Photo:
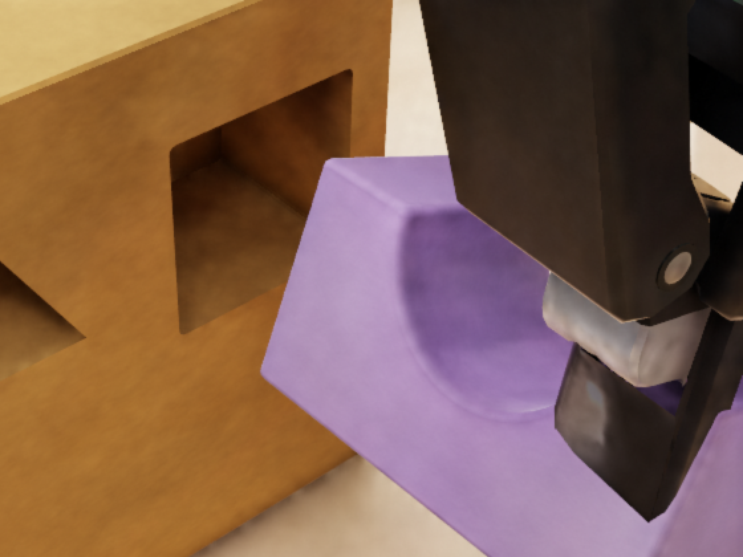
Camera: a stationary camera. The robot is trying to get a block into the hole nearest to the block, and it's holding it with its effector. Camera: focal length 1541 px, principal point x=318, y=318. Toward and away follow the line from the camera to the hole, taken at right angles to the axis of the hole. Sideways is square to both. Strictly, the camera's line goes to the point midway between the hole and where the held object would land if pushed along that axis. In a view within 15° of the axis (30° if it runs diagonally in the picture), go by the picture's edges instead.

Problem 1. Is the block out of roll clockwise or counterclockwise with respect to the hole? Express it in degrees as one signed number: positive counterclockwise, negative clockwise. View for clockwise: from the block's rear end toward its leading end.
-22

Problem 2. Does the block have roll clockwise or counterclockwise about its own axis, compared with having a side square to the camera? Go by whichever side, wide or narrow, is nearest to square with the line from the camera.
counterclockwise

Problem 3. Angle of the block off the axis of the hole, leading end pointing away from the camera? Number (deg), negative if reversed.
1

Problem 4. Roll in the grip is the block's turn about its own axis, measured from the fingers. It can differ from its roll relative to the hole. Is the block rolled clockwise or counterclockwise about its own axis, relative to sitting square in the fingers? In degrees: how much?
clockwise, 11°

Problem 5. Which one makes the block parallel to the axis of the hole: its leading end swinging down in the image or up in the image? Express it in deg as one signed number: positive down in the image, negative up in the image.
-2
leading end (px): x=369, y=260
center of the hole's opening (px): x=265, y=203
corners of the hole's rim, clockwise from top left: x=168, y=148, x=353, y=66, x=346, y=250, x=179, y=337
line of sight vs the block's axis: 54°
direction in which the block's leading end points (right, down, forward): [-0.65, -0.48, 0.59]
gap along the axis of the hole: 25.7 mm
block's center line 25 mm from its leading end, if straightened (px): x=476, y=338
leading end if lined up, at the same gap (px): x=362, y=275
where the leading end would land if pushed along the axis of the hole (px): x=272, y=189
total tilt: 2°
